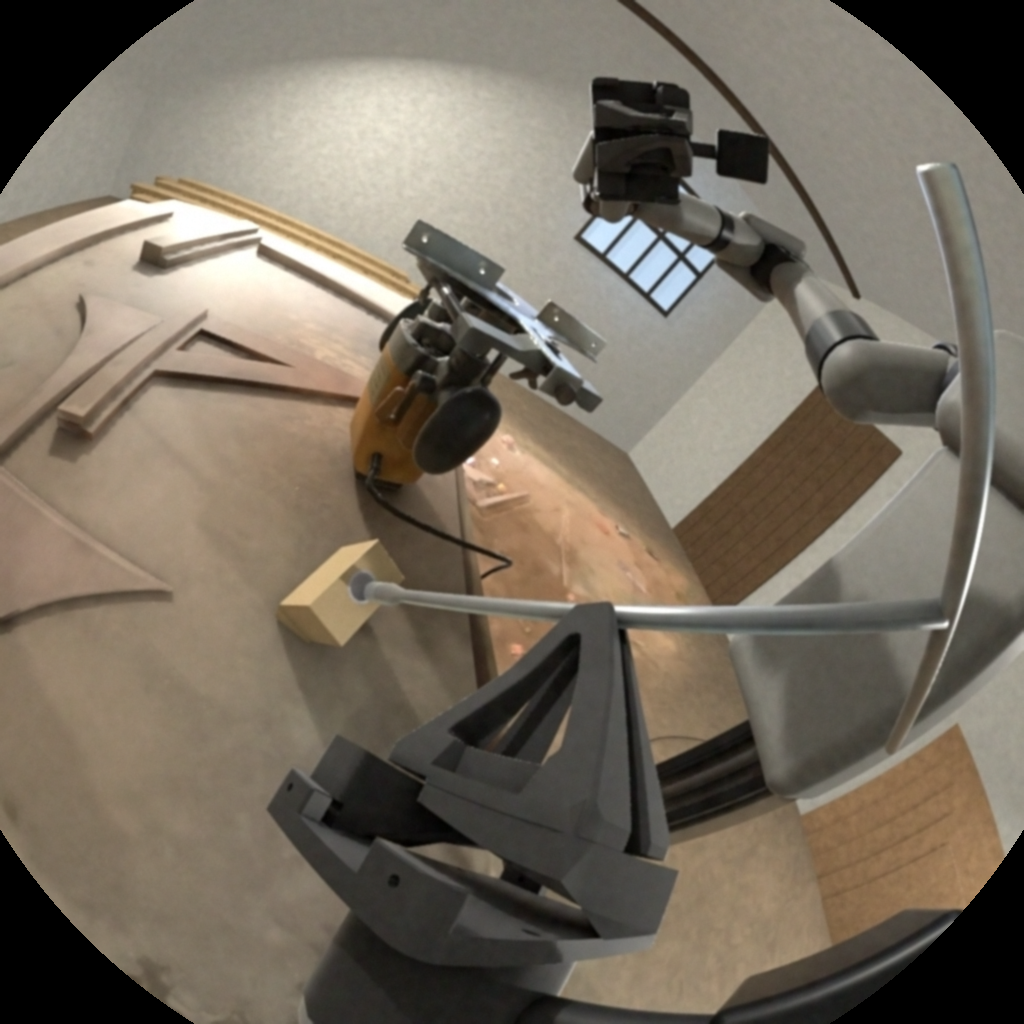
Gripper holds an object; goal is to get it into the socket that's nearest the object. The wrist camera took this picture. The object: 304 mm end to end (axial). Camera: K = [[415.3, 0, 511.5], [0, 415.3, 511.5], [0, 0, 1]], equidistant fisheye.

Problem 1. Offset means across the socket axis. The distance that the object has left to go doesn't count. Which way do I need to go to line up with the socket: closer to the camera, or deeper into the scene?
Closer to the camera.

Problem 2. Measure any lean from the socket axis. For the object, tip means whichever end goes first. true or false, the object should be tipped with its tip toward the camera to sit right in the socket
true

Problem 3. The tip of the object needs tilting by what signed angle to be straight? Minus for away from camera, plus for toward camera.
+9°

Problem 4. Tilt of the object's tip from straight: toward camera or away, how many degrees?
Away, 9°

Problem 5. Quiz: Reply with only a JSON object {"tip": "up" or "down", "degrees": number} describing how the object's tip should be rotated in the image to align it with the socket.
{"tip": "down", "degrees": 3}

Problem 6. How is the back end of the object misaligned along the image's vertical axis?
Tilted down

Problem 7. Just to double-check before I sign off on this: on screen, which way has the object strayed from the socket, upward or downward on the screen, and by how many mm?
Downward, 3.9 mm

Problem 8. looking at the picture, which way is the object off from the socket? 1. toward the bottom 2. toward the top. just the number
1
